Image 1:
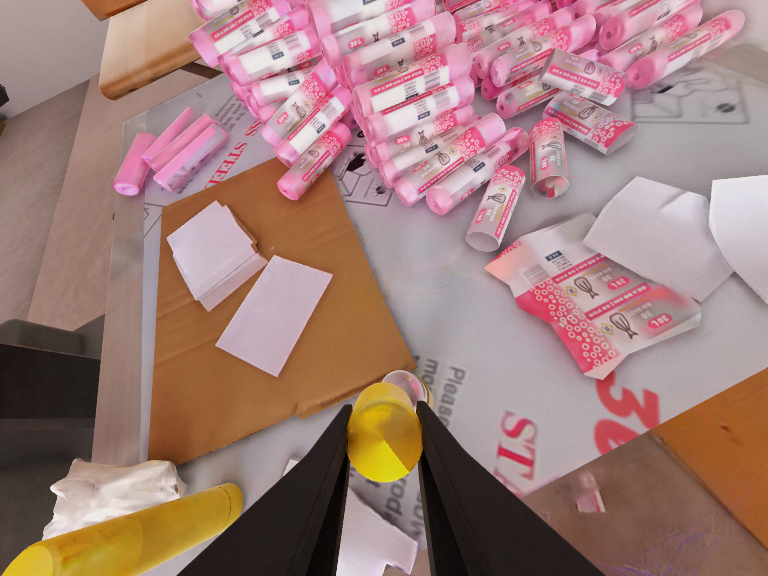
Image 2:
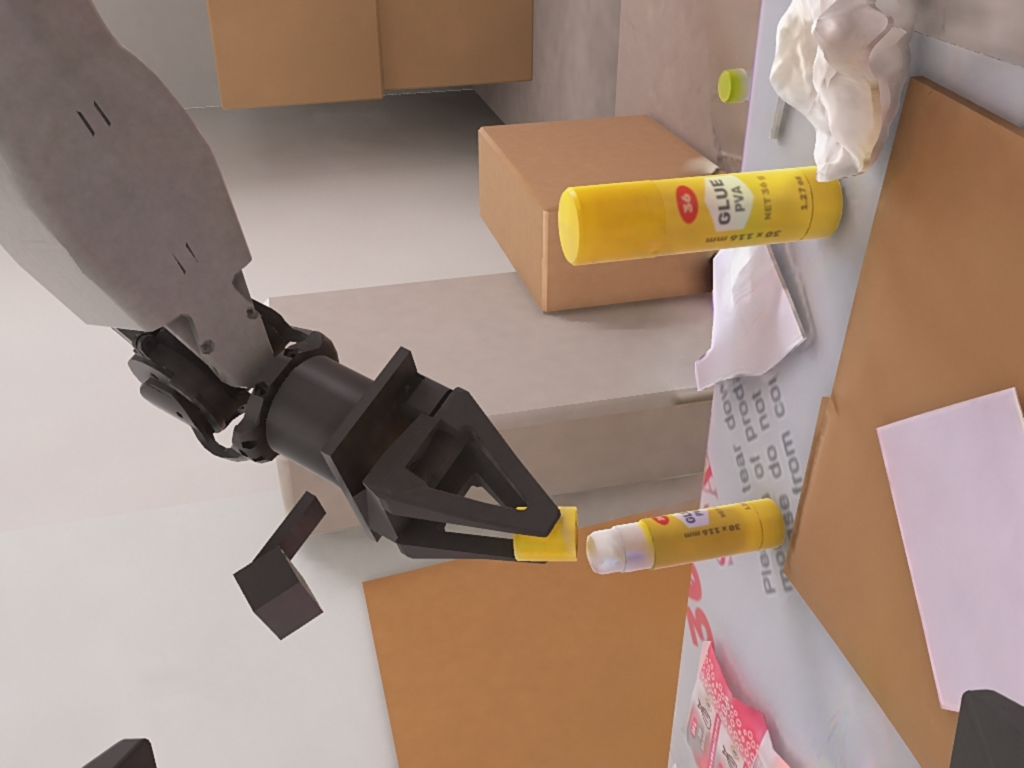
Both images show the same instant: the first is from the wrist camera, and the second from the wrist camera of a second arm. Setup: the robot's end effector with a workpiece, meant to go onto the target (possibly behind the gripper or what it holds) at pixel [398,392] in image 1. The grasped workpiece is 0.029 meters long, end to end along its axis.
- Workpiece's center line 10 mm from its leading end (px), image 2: (555, 533)
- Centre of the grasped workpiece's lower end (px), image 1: (383, 413)
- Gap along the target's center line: 5 mm
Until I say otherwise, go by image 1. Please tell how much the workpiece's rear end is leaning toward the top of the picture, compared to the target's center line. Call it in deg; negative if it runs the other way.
-16.1
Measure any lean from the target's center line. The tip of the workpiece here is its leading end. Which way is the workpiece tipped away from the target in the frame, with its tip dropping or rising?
rising
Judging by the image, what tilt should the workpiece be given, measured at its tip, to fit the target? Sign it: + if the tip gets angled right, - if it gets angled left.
12.0°
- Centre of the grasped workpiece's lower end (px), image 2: (576, 533)
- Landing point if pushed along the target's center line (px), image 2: (586, 532)
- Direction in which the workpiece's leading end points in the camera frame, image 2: [0.99, -0.02, -0.11]
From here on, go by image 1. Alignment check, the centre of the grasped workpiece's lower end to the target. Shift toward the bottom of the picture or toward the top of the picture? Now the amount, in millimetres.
9 mm up
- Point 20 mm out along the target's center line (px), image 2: (549, 561)
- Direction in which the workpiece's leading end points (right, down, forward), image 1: [-0.01, 0.16, 0.99]
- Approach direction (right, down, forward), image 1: [0.20, 0.42, 0.88]
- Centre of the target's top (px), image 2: (589, 554)
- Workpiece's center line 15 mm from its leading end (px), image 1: (383, 425)
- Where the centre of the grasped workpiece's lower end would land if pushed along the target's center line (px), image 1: (385, 413)
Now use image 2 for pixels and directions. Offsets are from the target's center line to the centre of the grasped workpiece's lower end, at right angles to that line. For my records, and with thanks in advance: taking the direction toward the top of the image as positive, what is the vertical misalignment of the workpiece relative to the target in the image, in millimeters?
+11 mm
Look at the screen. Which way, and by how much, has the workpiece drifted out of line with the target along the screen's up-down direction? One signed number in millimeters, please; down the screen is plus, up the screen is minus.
-11 mm
